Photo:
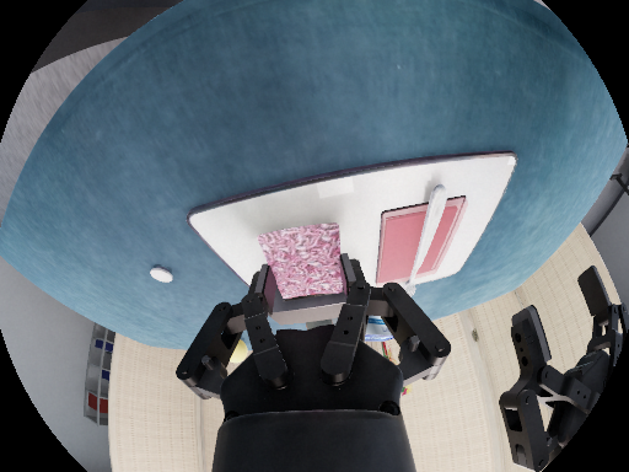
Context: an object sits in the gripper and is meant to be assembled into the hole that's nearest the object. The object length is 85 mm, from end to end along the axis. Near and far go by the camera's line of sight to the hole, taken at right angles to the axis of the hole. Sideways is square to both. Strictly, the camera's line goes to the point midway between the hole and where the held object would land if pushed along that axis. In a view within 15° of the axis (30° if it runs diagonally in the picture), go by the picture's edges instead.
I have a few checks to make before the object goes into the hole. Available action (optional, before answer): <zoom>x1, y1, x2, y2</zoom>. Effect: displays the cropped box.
<zoom>240, 200, 370, 330</zoom>
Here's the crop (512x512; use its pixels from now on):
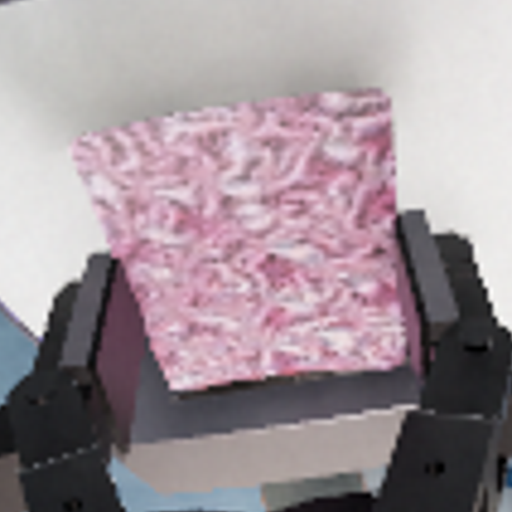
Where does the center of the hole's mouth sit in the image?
(287, 375)
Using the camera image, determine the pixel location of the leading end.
(287, 376)
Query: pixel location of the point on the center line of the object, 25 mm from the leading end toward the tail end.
(273, 317)
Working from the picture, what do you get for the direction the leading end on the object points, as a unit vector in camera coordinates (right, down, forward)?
[0.11, 0.71, 0.70]
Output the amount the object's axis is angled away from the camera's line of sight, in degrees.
31
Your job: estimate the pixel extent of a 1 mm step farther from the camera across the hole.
3.6
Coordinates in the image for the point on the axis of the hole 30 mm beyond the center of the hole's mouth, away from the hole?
(259, 324)
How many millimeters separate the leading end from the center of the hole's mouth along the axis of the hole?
Can't tell exactly at this size: probably 0 to 19 mm. A closer look would help.
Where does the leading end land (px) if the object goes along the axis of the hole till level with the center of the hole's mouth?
(295, 391)
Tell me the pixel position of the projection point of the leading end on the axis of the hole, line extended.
(279, 359)
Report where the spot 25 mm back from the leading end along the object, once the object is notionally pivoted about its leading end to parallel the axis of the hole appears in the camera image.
(263, 333)
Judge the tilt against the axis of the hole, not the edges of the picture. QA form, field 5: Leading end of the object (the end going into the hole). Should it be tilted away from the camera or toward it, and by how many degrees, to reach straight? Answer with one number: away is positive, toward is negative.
5°
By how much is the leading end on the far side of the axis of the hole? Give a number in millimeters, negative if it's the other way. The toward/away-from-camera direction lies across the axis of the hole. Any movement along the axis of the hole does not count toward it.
-5.0
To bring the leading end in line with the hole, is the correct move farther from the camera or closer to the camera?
farther
